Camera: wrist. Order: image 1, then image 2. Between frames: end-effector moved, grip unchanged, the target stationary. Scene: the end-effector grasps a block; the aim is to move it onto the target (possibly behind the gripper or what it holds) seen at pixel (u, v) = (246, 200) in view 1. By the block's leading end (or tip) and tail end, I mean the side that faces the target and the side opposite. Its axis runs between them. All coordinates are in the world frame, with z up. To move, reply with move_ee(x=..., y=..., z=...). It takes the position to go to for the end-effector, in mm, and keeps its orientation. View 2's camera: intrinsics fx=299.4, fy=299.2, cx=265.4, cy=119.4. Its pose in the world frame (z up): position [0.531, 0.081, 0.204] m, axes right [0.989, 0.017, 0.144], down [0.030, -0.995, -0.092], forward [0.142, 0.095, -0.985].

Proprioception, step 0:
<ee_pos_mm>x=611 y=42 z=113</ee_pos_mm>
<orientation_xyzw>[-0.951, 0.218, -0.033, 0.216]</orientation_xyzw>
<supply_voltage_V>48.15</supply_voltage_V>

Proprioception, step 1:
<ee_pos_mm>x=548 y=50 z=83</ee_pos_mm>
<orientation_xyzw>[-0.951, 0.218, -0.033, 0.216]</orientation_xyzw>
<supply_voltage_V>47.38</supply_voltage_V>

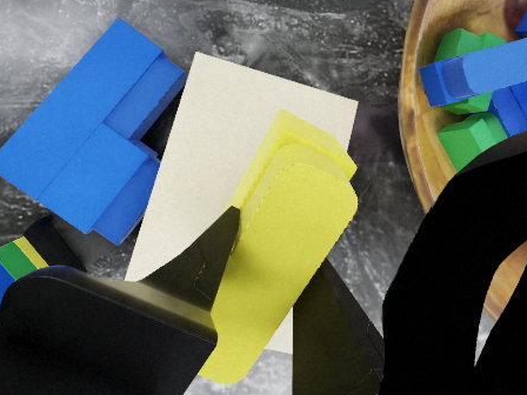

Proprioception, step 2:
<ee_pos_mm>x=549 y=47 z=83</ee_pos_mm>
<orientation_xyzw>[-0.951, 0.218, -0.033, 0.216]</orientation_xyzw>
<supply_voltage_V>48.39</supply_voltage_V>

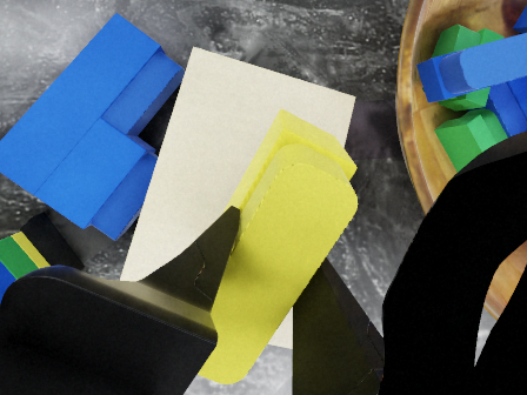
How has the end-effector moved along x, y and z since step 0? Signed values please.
x=-62 y=5 z=-30
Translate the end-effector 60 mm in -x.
move_ee(x=489, y=47, z=83)
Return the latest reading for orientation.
[-0.951, 0.218, -0.033, 0.216]
